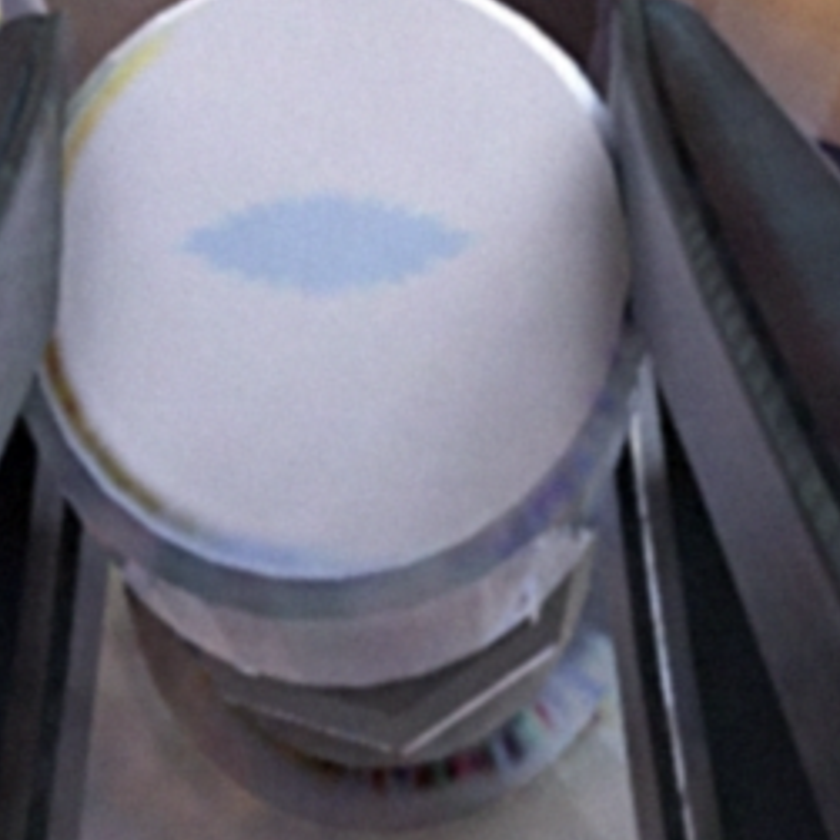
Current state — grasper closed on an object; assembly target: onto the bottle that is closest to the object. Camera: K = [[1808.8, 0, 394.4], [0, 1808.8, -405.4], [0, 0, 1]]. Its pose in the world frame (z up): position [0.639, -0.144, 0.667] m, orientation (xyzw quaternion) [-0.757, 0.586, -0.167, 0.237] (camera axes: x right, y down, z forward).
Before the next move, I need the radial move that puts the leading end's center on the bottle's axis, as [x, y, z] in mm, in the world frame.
[-4.5, -2.3, 0.0]
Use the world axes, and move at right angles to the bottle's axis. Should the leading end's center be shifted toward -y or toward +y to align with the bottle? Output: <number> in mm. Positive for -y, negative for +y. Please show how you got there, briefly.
Move to the right ≈ 1.1 mm, along [0.26, -0.97, 0.00]
Move toward the bottom of the picture ≈ 5.0 mm, along [-0.97, -0.26, 0.00]
y: 1.1 × -0.97 + 5.0 × -0.26 = -2.4 mm
=> 2.4
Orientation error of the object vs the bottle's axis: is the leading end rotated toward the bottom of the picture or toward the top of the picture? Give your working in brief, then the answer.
Leading end at (348, 360)
10 mm back along its center line: (336, 300)
If it were straight, that would be at (339, 319)
The difference has a component of 18.8 px toward the top of the picture
At about 21.02 px/mm, that's 18.8 / 21.02 = 0.9 mm
Its back end leans asin(0.9 / 10) = 5° that way, so its leading end points toward the bottom of the picture
=> Down
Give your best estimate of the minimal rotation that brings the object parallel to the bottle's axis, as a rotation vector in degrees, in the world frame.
[2, -5, 0]
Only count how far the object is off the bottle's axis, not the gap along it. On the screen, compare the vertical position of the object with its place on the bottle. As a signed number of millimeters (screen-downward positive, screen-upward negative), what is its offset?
-5.0 mm
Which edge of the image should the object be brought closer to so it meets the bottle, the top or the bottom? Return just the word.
bottom
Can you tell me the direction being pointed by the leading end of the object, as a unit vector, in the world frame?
[-0.08, -0.04, -1.00]
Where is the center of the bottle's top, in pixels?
(372, 476)
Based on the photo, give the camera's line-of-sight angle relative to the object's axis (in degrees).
16°
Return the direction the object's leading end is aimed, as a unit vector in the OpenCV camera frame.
[0.04, 0.63, 0.78]
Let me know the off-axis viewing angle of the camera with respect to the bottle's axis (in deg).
8°
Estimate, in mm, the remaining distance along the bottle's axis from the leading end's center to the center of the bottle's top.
Can't tell exactly from nearly end-on: about 0 to 12 mm. A look from the side would help.
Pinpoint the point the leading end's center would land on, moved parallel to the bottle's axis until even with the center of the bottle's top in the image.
(353, 381)
